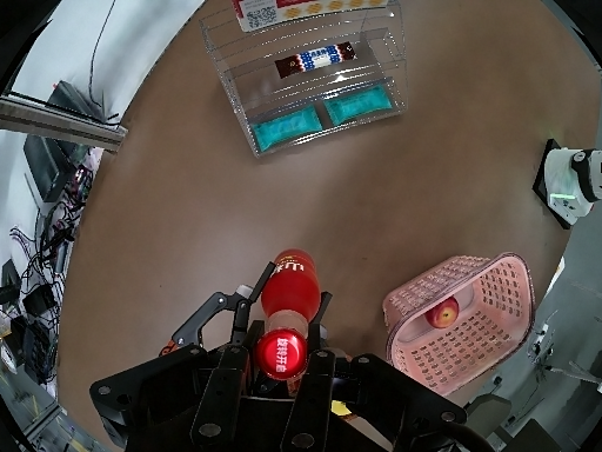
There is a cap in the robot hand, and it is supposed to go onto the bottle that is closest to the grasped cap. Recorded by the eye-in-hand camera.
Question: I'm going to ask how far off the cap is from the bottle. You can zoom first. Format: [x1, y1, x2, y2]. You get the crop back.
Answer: [220, 290, 340, 410]
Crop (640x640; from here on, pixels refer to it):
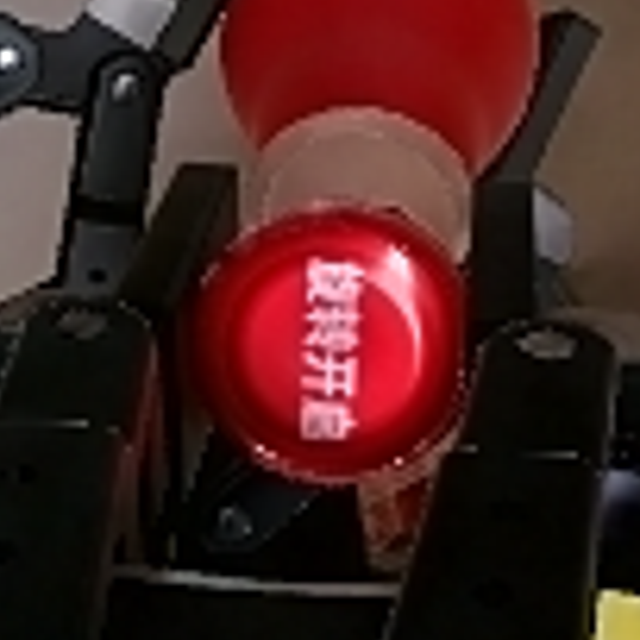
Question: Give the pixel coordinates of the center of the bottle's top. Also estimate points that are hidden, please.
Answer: [351, 286]
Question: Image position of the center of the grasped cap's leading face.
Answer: [344, 327]
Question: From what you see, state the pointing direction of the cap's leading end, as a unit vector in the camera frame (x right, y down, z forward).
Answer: [0.01, 0.34, 0.94]
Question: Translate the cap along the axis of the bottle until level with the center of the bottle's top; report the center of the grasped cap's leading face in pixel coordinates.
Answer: [350, 285]
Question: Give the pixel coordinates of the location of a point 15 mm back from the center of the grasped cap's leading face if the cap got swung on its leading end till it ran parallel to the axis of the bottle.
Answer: [333, 407]
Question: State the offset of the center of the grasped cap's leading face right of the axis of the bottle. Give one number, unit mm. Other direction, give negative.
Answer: 0
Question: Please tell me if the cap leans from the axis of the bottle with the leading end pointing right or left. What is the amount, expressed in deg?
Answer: right, 3°
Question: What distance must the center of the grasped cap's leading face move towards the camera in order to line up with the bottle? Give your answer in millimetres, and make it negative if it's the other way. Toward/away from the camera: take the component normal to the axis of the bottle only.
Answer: 0
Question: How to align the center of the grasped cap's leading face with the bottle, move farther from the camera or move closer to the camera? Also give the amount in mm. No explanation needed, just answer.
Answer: 0 mm
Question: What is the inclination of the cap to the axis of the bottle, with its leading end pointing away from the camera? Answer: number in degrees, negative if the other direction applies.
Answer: 26
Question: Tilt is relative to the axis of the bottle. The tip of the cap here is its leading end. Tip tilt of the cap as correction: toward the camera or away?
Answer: As correction, the tip should be tilted 26° toward the camera.
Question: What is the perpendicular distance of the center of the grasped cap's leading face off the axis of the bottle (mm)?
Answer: 0 mm
